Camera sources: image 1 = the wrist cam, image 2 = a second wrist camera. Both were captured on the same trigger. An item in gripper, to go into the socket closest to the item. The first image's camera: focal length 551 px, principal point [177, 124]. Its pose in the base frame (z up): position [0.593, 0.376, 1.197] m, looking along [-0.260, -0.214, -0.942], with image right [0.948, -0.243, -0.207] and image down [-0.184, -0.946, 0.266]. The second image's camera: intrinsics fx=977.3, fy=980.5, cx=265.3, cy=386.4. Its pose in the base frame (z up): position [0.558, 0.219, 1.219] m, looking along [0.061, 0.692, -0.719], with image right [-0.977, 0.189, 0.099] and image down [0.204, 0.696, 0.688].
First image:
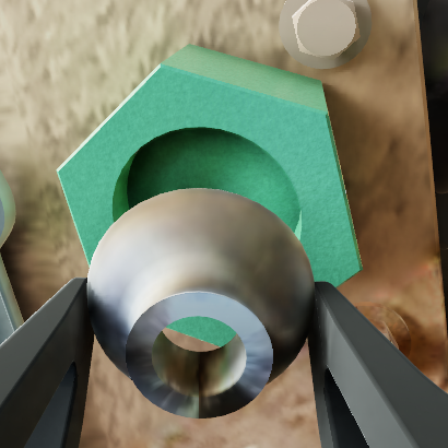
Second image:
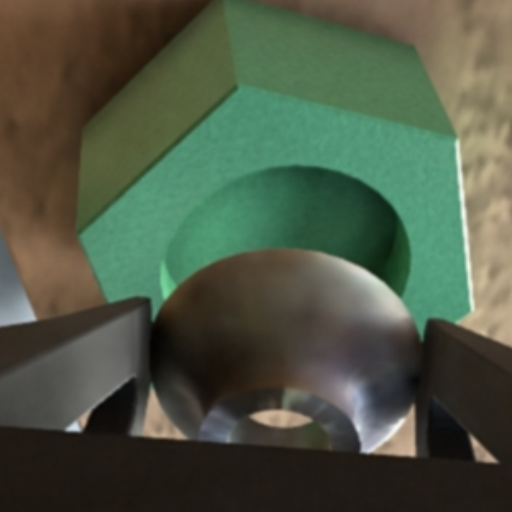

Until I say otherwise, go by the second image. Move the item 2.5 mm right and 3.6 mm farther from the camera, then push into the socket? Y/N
No. Swing the item's rear end 9.0° right, pivoting on its leading end. Then make that move, and slide it straight in.
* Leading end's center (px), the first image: [199, 287]
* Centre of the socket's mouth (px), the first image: [203, 219]
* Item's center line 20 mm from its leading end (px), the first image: [198, 355]
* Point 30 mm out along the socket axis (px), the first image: [177, 289]
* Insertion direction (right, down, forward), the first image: [0.21, -0.27, 0.94]
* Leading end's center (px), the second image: [285, 352]
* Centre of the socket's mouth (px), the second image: [286, 276]
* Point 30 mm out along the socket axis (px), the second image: [308, 392]
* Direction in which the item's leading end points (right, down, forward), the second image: [0.06, -0.69, 0.72]
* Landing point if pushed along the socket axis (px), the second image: [270, 262]
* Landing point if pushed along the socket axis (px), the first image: [216, 232]
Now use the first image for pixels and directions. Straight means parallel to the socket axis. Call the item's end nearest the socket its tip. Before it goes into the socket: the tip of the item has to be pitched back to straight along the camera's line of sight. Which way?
Toward the lens
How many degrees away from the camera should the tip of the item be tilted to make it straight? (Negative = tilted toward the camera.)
-3.1°
